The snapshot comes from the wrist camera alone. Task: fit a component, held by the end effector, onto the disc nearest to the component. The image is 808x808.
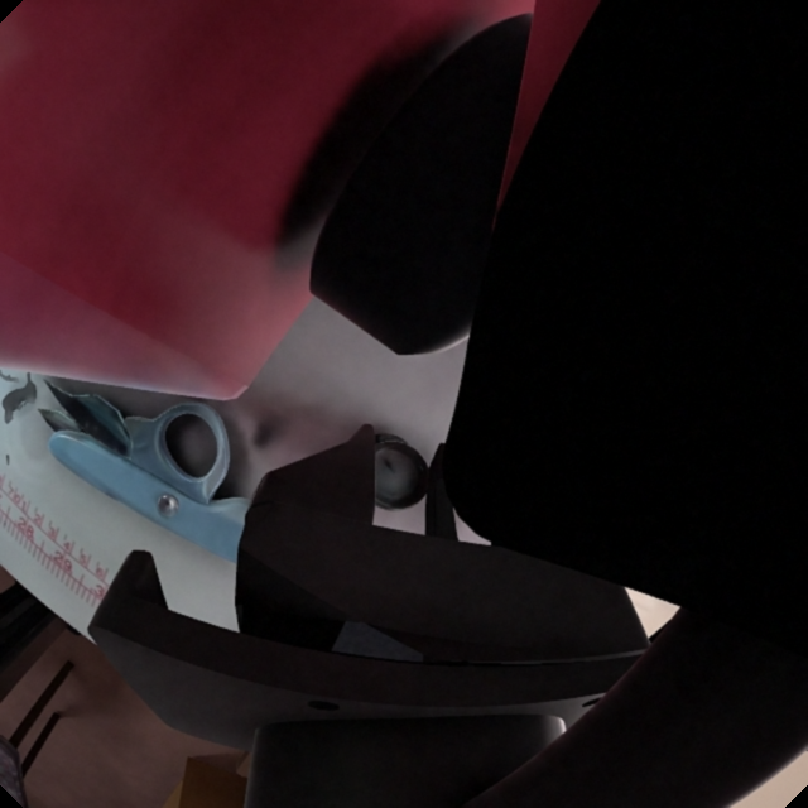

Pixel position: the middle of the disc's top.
(384, 470)
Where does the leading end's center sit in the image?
(393, 476)
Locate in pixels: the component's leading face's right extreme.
(427, 474)
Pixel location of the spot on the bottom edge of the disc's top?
(384, 504)
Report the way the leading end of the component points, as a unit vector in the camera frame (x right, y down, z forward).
[-0.26, 0.48, 0.84]
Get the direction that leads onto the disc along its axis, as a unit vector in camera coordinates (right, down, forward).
[-0.28, 0.01, 0.96]
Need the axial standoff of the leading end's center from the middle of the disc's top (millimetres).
15.6 mm
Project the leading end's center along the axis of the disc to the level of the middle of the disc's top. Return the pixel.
(384, 470)
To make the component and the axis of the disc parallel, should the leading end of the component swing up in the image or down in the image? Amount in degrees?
Up, 28°
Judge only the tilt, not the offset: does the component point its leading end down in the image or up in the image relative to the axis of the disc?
Down
